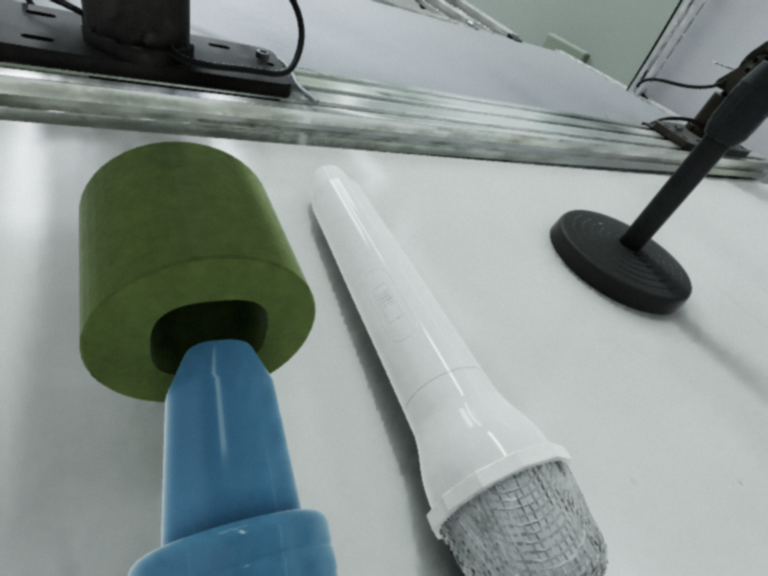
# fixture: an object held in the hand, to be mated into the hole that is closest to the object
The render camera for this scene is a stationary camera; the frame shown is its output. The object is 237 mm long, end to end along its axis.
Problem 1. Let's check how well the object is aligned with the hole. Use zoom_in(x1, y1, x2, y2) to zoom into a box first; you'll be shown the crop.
zoom_in(0, 166, 410, 576)
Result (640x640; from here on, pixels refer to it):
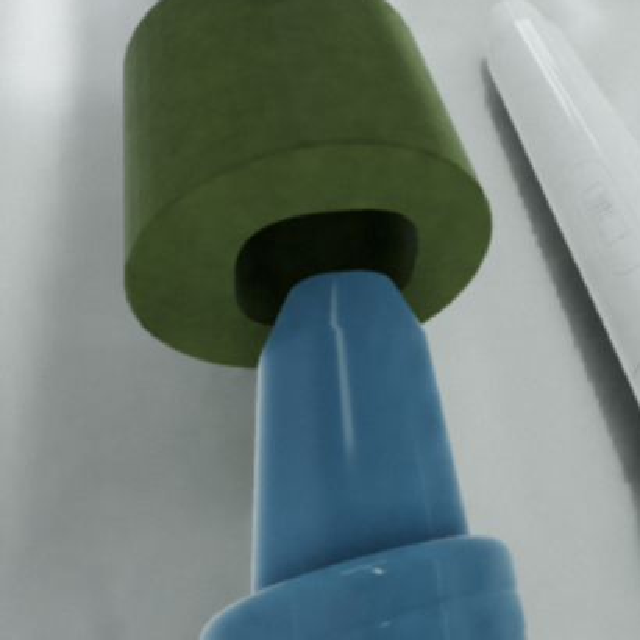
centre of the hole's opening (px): (331, 270)
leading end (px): (339, 299)
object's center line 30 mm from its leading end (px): (360, 530)
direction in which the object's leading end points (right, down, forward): [-0.28, -0.81, 0.52]
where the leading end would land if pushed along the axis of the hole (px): (335, 281)
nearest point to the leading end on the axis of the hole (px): (335, 288)
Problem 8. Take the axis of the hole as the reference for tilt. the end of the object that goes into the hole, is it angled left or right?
right
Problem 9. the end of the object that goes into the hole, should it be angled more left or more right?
left
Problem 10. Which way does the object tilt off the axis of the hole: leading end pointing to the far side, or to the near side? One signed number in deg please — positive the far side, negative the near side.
-8
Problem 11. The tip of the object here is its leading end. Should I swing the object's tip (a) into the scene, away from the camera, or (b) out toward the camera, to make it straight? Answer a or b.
a
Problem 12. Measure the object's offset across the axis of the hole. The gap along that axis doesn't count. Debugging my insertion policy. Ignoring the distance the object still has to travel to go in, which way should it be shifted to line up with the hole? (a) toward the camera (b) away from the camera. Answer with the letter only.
a
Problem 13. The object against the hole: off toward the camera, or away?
away
